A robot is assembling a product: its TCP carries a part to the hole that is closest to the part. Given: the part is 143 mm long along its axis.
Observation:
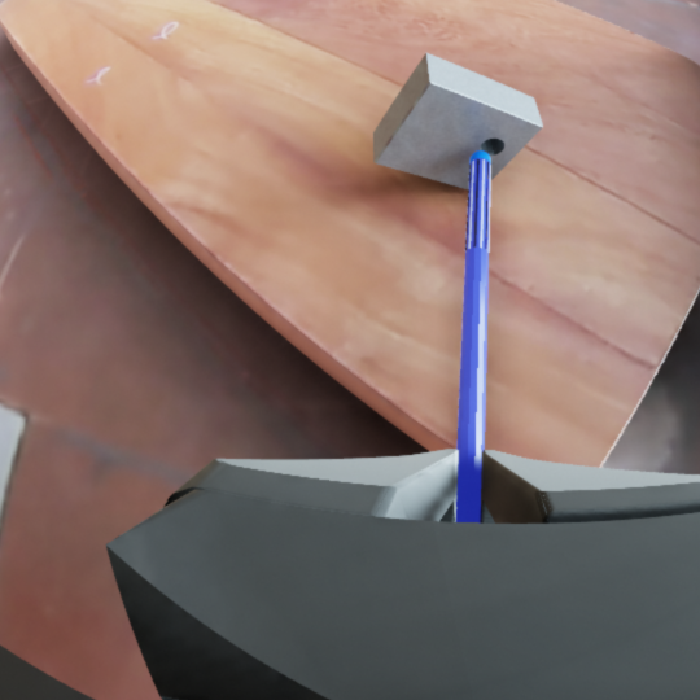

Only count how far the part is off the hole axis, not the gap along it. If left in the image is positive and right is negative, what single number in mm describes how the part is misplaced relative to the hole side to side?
+4.3 mm

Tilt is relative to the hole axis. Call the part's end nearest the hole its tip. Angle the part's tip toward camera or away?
toward

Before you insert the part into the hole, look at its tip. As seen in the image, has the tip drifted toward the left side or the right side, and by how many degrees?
The right side, 10 degrees

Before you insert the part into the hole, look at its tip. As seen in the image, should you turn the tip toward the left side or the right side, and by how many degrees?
The left side, 10 degrees
